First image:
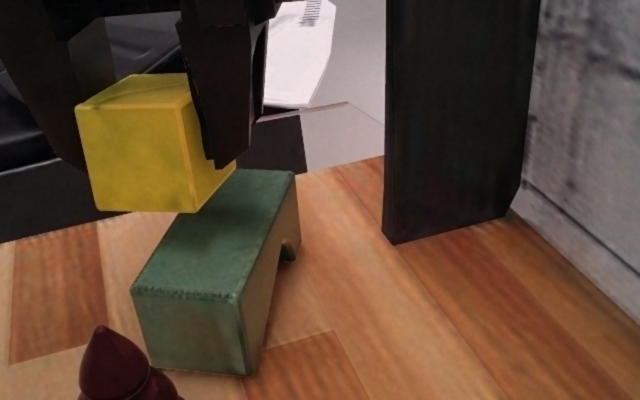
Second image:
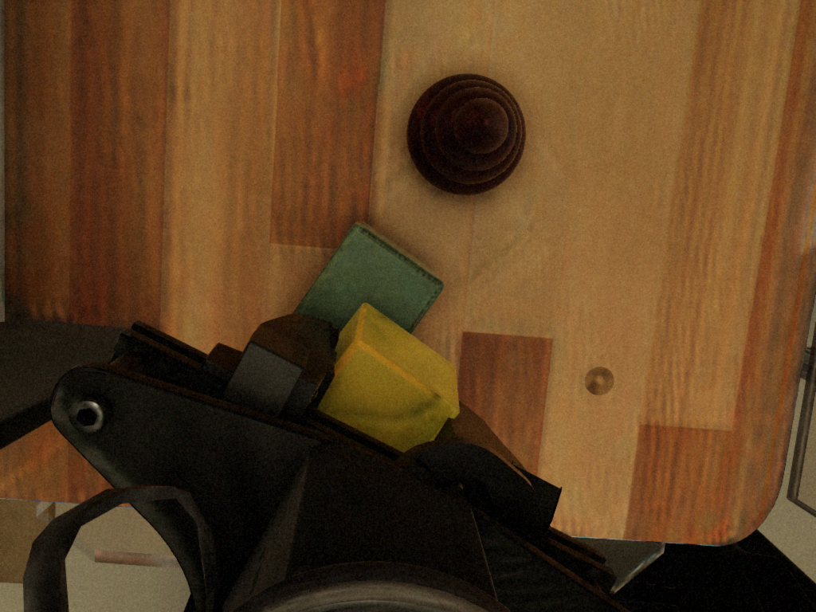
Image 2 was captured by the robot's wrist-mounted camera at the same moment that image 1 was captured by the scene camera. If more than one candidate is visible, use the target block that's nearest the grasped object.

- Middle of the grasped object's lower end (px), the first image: (170, 189)
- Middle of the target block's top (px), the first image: (220, 222)
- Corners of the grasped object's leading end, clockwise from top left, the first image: (95, 211), (146, 168), (237, 169), (198, 214)
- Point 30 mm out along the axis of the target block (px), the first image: (203, 126)
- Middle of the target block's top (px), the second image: (335, 347)
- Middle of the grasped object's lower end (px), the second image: (376, 376)
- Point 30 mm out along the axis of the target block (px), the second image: (327, 376)
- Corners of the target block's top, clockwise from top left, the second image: (355, 221), (446, 285), (317, 467), (226, 408)
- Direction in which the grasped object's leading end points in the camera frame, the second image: [0.00, -0.29, 0.96]
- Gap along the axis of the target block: 11.6 mm
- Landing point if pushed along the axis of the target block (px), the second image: (377, 365)
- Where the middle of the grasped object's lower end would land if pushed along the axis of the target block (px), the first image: (177, 224)
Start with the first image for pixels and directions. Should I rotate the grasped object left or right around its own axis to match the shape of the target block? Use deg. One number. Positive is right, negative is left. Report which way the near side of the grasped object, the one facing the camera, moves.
2
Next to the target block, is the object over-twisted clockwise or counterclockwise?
clockwise
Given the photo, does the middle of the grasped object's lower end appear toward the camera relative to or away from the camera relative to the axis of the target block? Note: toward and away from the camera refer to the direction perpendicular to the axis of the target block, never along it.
Away
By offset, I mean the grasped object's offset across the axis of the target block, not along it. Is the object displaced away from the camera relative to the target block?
Yes
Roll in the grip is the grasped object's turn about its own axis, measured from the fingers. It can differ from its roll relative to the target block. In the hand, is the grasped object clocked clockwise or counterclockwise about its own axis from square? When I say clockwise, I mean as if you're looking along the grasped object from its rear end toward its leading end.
Clockwise
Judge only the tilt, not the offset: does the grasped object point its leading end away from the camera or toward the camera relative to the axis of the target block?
Toward
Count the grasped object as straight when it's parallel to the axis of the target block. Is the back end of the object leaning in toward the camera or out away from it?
away
